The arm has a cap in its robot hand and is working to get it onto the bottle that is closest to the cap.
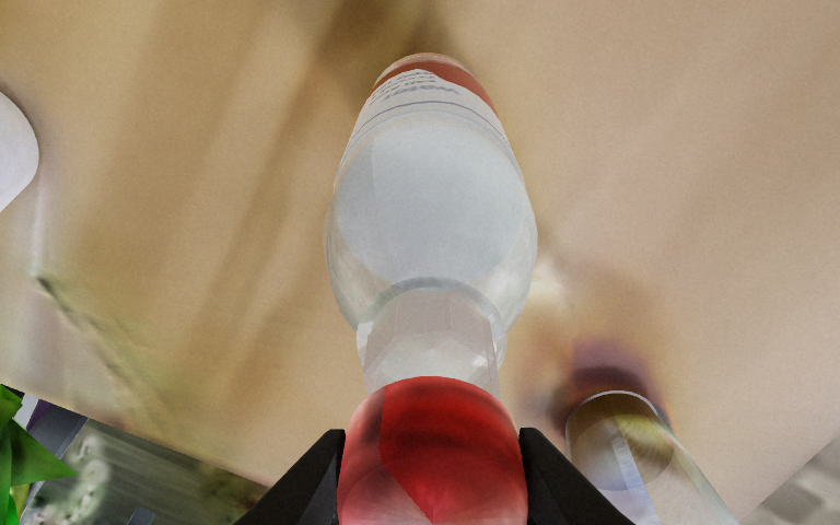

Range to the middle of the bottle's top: 12.1 cm
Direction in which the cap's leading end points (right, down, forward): [0.01, -0.46, 0.89]
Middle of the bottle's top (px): [431, 387]
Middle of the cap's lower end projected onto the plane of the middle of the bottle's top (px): [431, 416]
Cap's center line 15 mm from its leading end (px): [433, 512]
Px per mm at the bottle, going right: 5.2
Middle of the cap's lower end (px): [432, 446]
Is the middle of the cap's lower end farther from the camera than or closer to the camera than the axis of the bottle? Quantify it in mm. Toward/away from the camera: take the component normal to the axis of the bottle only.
Farther, 7.1 mm
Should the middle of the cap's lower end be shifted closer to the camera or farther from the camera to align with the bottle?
Closer
